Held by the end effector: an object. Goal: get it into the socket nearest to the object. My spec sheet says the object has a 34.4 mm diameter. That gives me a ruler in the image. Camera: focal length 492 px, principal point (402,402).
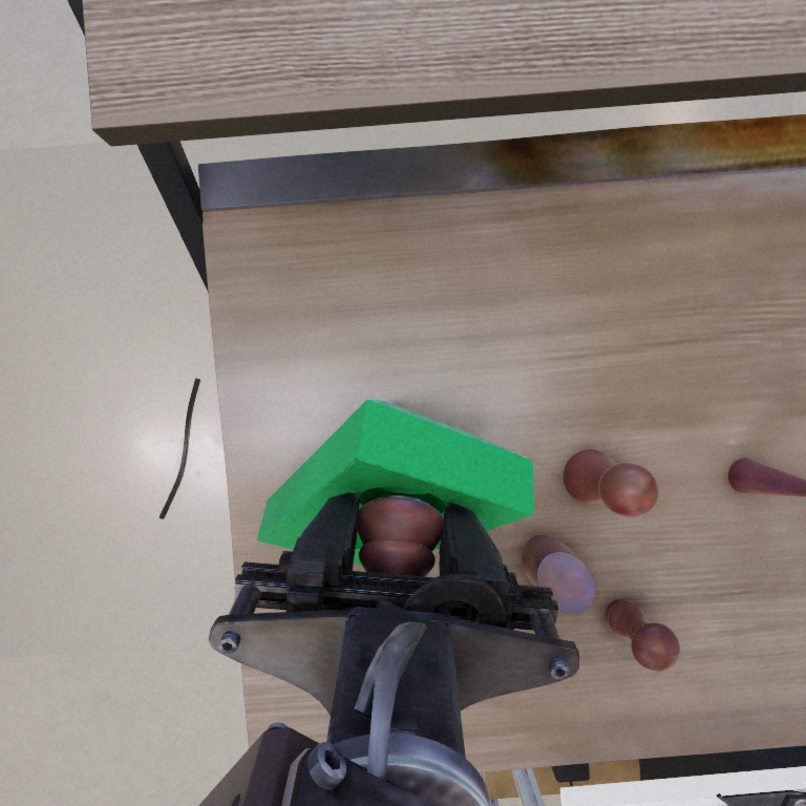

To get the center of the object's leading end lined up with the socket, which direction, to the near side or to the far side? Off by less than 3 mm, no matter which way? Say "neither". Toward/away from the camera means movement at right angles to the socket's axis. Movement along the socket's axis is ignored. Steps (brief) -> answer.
Leading end at (401,511), socket at (401,503)
Gap along the axis ≈ 5.9 mm
Pushed straight in, it lands at (402,496)
Its miss has a component of 7.2 px to the near side
Scale that way ≈ 0.87 px/mm
Offset = 7.2 / 0.87 = 8.3 mm
=> far side
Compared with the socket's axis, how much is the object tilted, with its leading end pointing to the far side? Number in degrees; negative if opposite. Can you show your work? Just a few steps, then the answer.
If it were straight, the object would be seen about 71° from end-on
It's seen about 65° from end-on
Its rear end leans 71 - 65 = 6° to the near side, so its leading end points to the far side
=> 6
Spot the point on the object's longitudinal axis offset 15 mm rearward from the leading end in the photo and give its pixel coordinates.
(397,547)
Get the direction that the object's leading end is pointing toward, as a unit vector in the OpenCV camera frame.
[0.08, -0.79, 0.61]
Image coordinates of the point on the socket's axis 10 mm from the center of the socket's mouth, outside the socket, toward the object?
(399,527)
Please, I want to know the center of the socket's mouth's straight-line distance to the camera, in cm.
20.9 cm
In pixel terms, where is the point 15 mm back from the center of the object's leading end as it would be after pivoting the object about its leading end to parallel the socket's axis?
(397,549)
